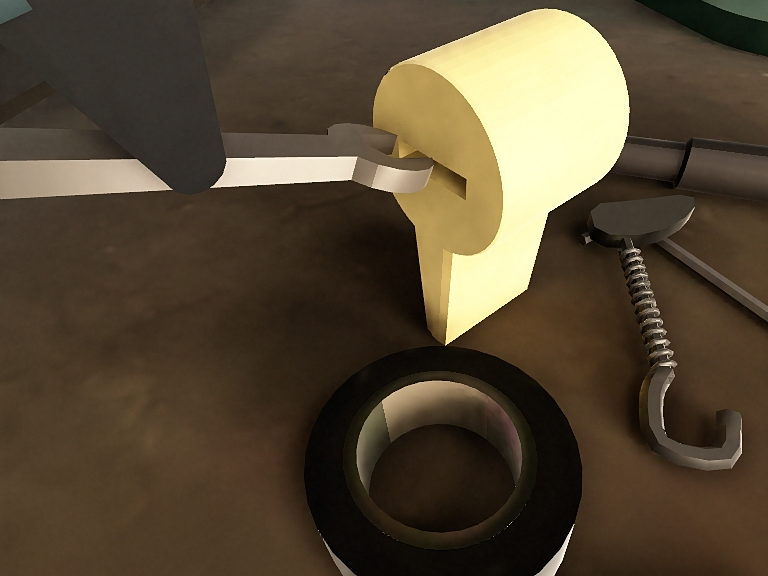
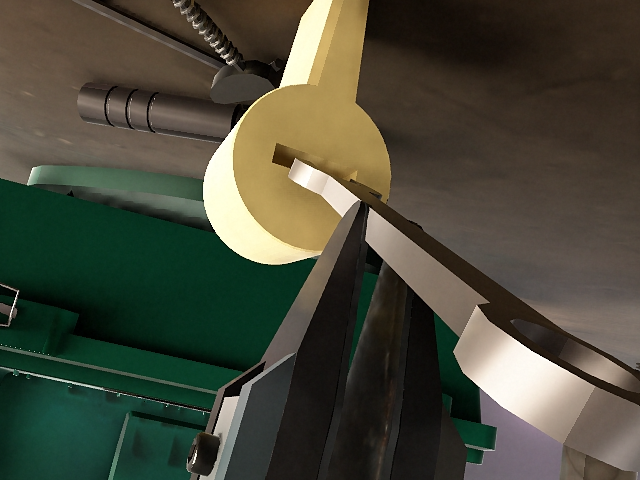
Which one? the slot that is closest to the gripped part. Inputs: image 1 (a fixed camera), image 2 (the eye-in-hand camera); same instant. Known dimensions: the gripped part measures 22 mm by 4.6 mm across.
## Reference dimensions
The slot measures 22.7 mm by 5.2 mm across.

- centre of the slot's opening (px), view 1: [430, 168]
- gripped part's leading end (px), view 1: [411, 156]
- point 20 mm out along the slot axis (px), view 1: [354, 206]
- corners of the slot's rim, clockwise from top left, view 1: [397, 138], [466, 179], [465, 200], [399, 158]
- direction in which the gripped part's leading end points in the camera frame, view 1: [0.72, -0.20, 0.66]
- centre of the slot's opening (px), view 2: [315, 166]
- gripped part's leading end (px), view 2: [327, 178]
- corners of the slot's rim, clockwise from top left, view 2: [276, 142], [357, 170], [353, 189], [271, 162]
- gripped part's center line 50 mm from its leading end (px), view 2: [385, 227]
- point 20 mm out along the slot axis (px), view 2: [348, 144]
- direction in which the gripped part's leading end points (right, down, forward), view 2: [-0.18, -0.26, 0.95]
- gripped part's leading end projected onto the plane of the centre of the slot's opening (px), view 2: [322, 181]
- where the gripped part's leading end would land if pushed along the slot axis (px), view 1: [422, 150]
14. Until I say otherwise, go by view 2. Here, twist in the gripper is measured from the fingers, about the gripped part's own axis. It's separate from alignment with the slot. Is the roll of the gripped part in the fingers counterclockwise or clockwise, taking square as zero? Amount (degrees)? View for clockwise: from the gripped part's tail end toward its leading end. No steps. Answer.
counterclockwise, 1.1 degrees
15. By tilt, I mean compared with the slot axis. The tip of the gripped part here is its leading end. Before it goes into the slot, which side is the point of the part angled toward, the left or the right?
It's angled toward the right.
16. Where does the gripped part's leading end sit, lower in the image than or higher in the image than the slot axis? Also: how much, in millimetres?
lower, 3.7 mm
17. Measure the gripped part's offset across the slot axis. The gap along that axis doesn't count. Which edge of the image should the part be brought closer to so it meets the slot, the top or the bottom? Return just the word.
top
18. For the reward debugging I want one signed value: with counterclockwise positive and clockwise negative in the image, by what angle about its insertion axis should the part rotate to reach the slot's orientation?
4.6°
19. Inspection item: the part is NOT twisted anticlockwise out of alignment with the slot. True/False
True
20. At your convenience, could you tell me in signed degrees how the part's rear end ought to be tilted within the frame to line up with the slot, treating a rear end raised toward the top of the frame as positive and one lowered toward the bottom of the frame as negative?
+22.7°
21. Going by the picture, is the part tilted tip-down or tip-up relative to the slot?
tip-up
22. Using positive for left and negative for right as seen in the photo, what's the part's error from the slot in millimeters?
-1.8 mm
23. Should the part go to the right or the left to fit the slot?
It should go to the left.
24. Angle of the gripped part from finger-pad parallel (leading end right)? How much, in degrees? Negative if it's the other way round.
-0.1
